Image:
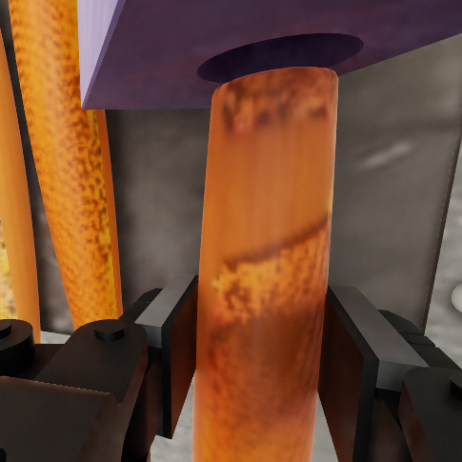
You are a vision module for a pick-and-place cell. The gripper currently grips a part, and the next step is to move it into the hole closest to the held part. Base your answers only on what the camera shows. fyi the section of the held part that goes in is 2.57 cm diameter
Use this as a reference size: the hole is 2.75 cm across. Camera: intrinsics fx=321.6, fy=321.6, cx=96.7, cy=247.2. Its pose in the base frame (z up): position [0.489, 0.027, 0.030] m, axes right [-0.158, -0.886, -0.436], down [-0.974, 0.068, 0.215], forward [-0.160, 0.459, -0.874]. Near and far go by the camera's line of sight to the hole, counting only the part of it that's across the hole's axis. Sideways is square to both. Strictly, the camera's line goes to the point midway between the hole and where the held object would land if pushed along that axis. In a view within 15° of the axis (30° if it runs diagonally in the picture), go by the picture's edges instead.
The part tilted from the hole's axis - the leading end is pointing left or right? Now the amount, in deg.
Left, 1.0 degrees
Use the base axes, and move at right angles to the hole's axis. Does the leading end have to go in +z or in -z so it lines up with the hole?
+z
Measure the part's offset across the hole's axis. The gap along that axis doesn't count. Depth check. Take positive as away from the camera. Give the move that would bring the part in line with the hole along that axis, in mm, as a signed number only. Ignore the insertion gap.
-4.1
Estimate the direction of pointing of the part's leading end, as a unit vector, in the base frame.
[0.99, -0.13, 0.00]
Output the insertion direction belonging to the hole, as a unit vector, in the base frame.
[0.99, -0.14, 0.00]
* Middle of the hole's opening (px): (271, 63)
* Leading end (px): (270, 82)
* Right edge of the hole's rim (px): (361, 49)
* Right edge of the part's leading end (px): (338, 71)
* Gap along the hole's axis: 2.4 mm
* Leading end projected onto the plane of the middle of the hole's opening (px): (271, 69)
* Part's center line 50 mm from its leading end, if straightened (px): (251, 309)
